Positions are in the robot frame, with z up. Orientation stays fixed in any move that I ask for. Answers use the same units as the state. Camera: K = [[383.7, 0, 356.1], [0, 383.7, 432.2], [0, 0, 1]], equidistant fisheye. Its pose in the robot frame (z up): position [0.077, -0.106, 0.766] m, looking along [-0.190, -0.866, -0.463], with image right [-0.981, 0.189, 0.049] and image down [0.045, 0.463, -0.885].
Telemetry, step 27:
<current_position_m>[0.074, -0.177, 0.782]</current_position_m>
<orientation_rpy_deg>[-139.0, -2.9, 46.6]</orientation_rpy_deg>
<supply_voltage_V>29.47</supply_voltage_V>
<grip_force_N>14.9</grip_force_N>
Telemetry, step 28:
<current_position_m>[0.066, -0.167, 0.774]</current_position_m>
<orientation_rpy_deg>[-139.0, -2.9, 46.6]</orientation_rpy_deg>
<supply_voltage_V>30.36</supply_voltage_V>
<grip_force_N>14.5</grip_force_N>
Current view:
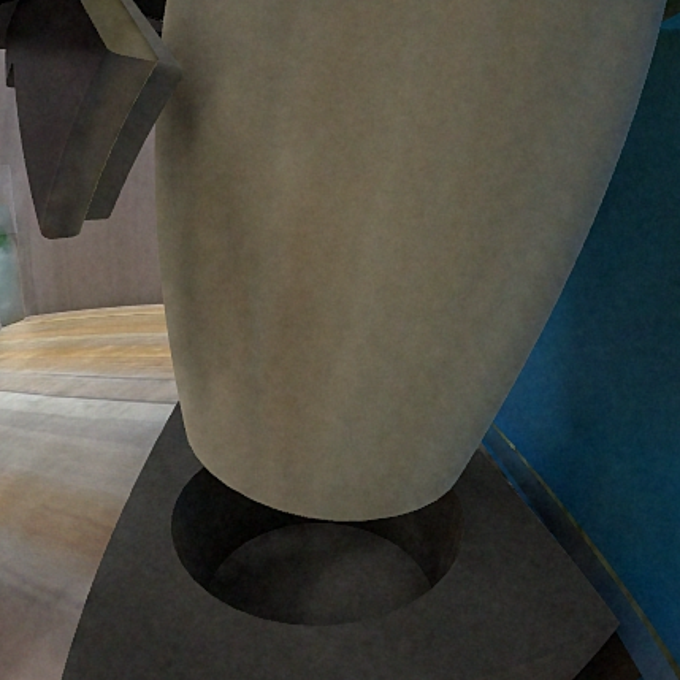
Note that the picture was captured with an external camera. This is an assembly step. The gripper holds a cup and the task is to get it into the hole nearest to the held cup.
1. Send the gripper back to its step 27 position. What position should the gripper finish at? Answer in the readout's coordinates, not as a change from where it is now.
[0.074, -0.177, 0.782]
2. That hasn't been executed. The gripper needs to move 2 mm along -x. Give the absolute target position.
[0.064, -0.167, 0.774]
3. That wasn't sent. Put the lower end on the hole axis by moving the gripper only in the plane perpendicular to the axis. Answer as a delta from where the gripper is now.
[0.002, 0.002, 0.000]
